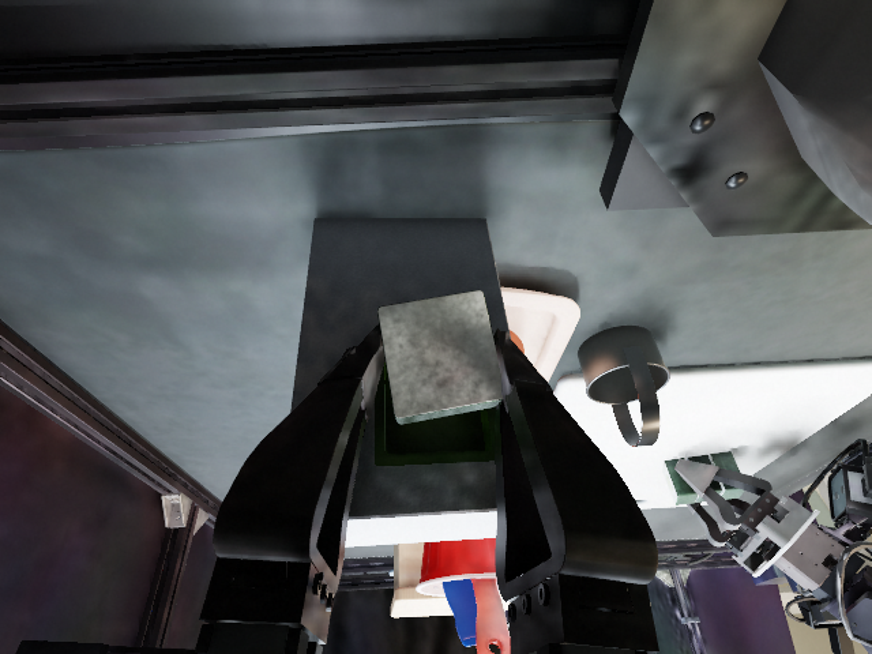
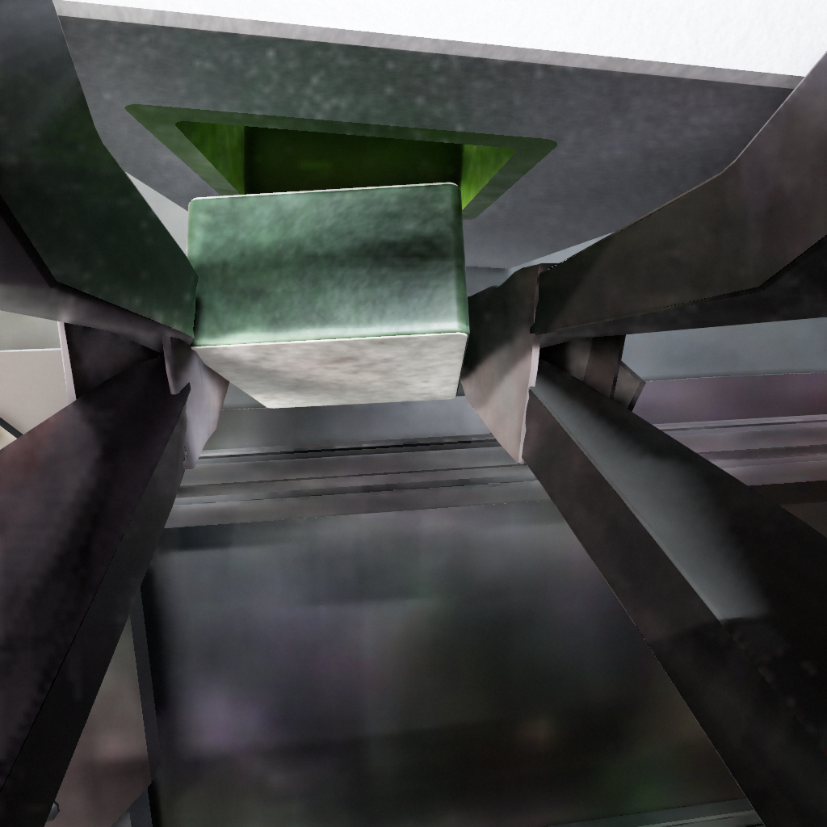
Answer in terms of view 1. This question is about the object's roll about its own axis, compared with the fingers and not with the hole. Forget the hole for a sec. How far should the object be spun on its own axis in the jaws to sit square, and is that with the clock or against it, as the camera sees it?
14 degrees with the clock
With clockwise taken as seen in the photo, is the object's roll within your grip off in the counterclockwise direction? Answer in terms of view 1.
Yes
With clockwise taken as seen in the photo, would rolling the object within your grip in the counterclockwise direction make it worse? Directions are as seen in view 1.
Yes
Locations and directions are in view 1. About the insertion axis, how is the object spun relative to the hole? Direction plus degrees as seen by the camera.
CCW 7°
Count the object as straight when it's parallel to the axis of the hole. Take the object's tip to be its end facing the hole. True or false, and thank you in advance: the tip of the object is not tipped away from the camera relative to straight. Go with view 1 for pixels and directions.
False
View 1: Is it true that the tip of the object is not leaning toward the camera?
Yes
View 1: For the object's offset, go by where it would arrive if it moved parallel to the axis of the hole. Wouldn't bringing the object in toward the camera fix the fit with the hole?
Yes
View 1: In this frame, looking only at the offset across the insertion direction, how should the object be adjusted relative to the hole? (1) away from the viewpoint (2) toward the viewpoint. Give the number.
2
